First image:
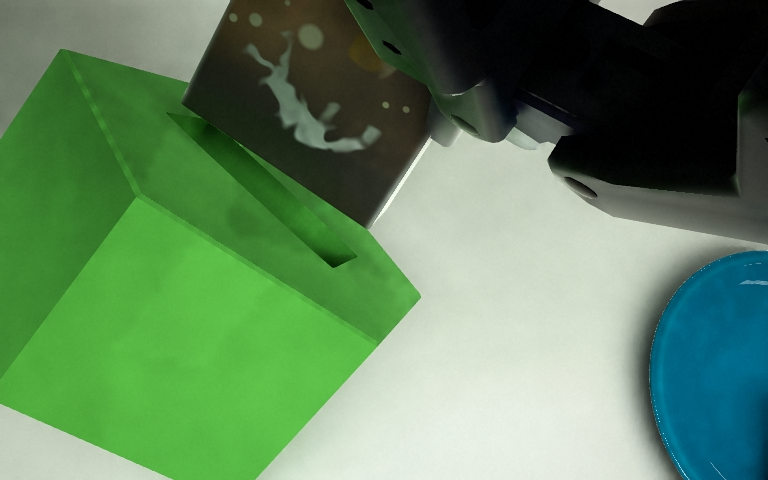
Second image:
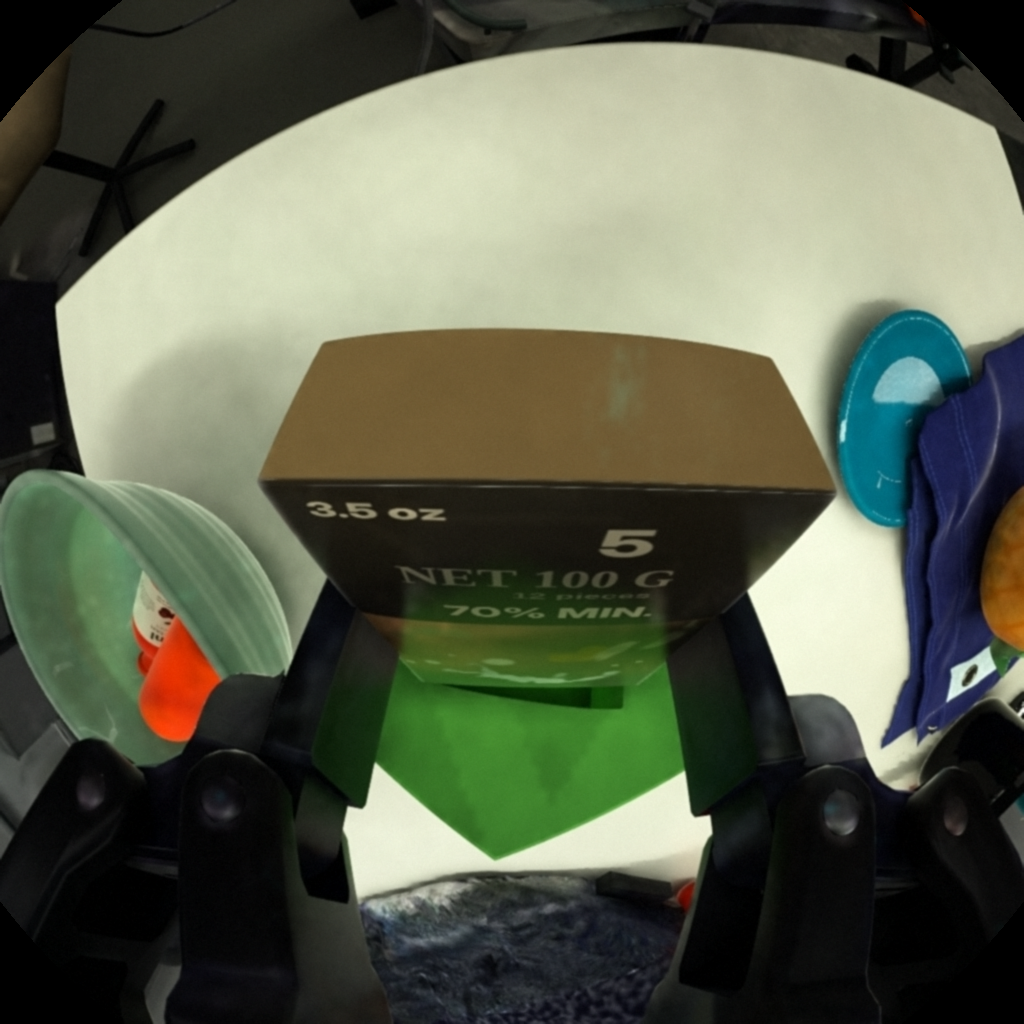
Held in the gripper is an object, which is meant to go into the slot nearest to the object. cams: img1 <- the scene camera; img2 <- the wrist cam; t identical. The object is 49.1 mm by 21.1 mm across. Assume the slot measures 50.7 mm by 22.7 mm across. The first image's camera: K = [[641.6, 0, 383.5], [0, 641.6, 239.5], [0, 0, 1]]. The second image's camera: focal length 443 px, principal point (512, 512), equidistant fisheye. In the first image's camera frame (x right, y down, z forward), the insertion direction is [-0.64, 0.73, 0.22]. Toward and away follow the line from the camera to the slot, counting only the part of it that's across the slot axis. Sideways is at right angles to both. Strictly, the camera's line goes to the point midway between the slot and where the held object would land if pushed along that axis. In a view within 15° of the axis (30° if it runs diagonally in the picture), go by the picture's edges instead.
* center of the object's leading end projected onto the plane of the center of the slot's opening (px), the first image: (266, 187)
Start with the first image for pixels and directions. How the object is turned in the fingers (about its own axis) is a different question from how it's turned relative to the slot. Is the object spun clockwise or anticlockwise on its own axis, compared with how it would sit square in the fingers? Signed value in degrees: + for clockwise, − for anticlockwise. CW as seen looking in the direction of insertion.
-1.4
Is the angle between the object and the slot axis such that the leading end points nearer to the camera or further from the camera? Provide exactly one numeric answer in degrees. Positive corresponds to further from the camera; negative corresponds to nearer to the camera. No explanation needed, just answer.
+3.8
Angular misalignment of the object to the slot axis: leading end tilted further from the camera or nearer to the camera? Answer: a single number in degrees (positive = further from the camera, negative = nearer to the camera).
+3.8
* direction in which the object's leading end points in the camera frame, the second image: [0.01, 0.55, 0.84]
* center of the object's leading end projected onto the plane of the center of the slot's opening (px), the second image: (526, 656)
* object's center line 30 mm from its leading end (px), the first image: (355, 44)
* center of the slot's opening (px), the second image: (526, 656)
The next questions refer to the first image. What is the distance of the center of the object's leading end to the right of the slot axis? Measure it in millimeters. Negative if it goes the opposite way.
0.0
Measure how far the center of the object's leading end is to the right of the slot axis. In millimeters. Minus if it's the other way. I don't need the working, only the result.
0.0
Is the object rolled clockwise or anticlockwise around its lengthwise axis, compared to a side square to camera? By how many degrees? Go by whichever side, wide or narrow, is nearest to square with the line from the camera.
clockwise, 12.3°
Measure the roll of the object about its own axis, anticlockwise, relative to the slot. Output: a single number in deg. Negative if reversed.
+6.9
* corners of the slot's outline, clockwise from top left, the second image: (434, 596), (625, 630), (622, 713), (413, 679)
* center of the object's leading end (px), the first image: (288, 160)
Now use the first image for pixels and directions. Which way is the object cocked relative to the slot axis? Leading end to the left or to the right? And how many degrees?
right, 8.0°
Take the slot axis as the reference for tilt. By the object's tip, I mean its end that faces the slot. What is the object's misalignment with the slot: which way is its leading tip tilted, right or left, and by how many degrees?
Right, 8.0 degrees
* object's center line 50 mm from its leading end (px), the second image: (544, 535)
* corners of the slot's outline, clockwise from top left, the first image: (162, 111), (212, 120), (359, 255), (331, 269)
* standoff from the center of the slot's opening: 8.2 mm
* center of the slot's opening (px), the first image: (266, 187)
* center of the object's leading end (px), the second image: (531, 644)
